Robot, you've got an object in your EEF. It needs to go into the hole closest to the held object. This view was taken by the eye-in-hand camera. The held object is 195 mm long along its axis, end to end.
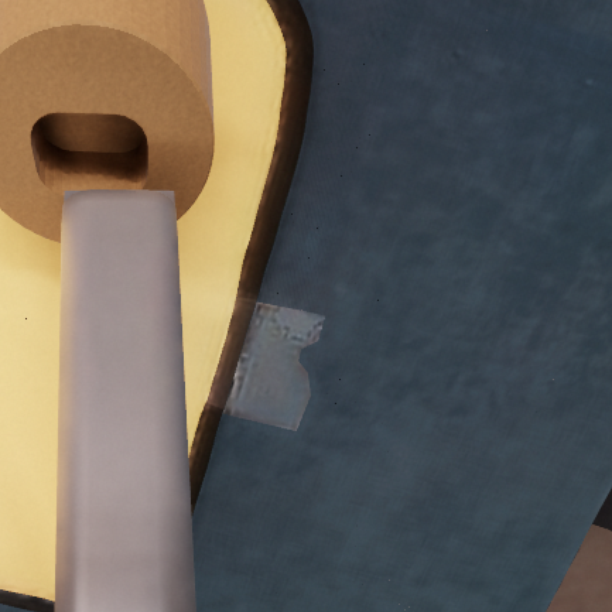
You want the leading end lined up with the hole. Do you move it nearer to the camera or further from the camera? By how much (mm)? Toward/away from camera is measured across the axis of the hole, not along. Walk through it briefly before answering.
Leading end at [119, 190], hole at [91, 158]
Gap along the axis ≈ 11.1 mm
Pushed straight in, it lands at [119, 162]
Its miss has a component of 2.3 px further from the camera
Scale that way ≈ 2.67 px/mm
Offset = 2.3 / 2.67 = 0.9 mm
=> Nearer, 0.9 mm

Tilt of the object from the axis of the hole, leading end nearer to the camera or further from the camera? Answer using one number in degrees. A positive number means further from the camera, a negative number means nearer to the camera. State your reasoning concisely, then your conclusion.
If it were straight, the object would be seen about 45° from end-on
It's seen about 42° from end-on
Its back end leans 45 - 42 = 3° nearer to the camera, so its leading end points further from the camera
=> +3

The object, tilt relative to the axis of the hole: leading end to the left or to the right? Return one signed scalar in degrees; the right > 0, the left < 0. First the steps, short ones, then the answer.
Leading end at [119, 190]
50 mm back along its center line: [121, 319]
If it were straight, that would be at [119, 324]
The difference has a component of 2.1 px to the right
At about 3.23 px/mm, that's 2.1 / 3.23 = 0.7 mm
Its back end leans asin(0.7 / 50) = 1° that way, so its leading end points to the left
=> -1

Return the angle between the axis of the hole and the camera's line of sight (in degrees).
43°

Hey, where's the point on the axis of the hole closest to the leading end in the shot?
[90, 186]
